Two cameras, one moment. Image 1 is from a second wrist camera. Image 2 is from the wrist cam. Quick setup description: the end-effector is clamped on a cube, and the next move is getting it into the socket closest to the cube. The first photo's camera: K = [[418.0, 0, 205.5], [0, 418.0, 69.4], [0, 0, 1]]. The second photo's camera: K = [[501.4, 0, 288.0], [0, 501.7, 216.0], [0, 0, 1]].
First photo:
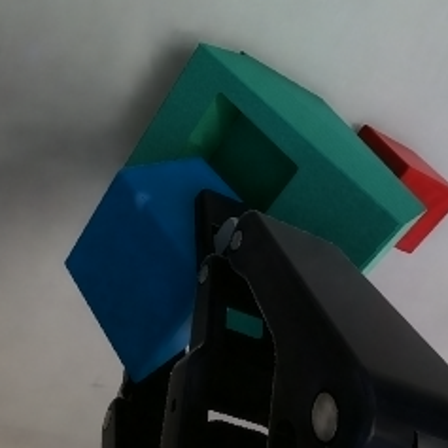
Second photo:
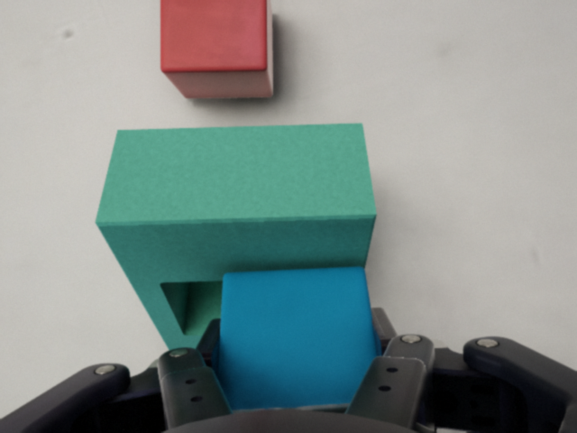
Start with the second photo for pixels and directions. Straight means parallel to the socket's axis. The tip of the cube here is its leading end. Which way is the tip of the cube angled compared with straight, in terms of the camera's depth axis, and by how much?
Away from the camera, 4°
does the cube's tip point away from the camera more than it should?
yes
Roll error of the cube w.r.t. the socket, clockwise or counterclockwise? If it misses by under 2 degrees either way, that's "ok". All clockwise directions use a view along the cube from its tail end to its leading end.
ok
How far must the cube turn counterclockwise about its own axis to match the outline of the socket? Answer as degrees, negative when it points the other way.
-1
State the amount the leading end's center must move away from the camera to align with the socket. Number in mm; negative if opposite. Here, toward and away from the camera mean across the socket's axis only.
15.3
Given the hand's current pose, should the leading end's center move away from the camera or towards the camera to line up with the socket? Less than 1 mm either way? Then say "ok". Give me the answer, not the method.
away
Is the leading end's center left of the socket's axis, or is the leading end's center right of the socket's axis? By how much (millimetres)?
right, 24.5 mm
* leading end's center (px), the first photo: [208, 236]
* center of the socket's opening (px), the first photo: [225, 170]
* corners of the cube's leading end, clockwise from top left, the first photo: [200, 154], [282, 241], [217, 324], [149, 233]
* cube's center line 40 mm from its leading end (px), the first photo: [144, 264]
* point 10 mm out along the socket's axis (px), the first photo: [211, 171]
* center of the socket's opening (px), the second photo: [233, 310]
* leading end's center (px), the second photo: [295, 302]
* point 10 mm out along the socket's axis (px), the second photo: [232, 332]
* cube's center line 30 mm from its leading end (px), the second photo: [298, 378]
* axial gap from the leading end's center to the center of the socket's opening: 4.2 mm
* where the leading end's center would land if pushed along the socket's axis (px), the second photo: [294, 293]
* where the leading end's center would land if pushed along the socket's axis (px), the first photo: [214, 235]
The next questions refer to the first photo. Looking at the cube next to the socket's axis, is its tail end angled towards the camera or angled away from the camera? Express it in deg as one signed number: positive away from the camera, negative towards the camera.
-1
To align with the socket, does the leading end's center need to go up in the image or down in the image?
up
